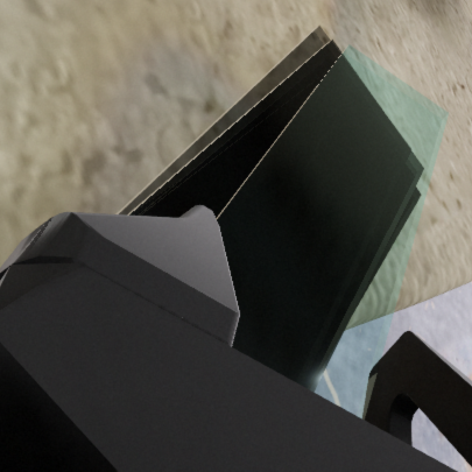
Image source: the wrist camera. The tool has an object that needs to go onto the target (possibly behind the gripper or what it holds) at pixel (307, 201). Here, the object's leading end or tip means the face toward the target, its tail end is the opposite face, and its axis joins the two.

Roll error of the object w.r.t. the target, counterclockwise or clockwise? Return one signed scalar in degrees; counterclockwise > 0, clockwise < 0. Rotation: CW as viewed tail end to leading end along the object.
4
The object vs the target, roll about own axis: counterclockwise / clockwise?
Counterclockwise
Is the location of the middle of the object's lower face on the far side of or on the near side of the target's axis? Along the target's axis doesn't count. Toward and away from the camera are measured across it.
Far side
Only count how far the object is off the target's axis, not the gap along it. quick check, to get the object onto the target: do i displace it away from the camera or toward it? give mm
toward the camera, 6.0 mm
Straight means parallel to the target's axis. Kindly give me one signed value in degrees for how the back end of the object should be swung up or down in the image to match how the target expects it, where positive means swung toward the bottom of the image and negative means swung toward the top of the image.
+14°
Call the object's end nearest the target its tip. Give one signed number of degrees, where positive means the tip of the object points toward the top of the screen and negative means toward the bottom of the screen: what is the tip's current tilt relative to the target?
-14
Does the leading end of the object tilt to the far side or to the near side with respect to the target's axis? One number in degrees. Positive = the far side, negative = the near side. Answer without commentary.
1
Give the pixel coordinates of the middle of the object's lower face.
x=348, y=178
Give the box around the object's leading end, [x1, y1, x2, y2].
[170, 51, 442, 424]
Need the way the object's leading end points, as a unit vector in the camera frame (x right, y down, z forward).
[-0.59, 0.64, 0.49]
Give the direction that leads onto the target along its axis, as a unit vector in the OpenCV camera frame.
[-0.75, 0.44, 0.50]
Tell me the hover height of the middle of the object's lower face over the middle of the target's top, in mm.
13.0 mm
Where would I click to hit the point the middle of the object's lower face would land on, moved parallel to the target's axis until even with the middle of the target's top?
x=317, y=196
